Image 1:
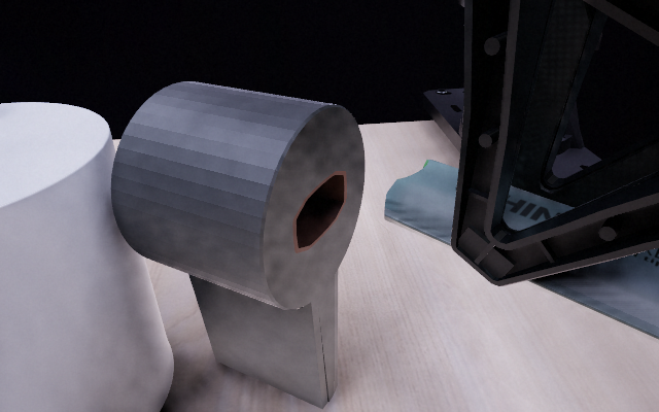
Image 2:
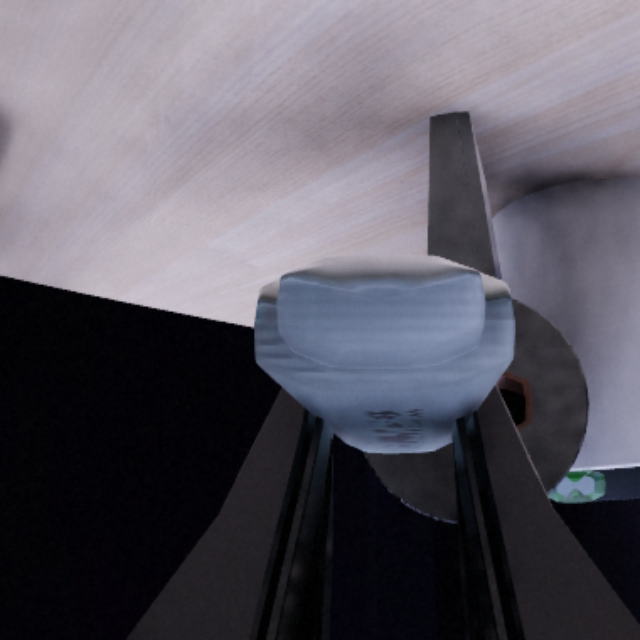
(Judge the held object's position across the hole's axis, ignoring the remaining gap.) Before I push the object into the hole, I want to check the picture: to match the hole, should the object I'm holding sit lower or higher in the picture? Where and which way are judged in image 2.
higher
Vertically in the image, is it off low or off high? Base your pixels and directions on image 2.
Low
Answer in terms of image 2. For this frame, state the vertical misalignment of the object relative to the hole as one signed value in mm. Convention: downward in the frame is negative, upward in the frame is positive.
-5.5 mm
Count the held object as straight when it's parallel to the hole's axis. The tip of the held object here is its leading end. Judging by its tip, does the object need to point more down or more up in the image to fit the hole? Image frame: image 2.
up
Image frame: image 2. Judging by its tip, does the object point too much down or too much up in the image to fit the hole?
down
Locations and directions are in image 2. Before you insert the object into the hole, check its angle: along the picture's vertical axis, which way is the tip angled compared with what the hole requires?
Down
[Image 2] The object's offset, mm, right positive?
-12.3 mm
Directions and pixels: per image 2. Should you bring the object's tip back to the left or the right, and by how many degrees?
The right, 12°
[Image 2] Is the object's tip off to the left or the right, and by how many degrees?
The left, 12°
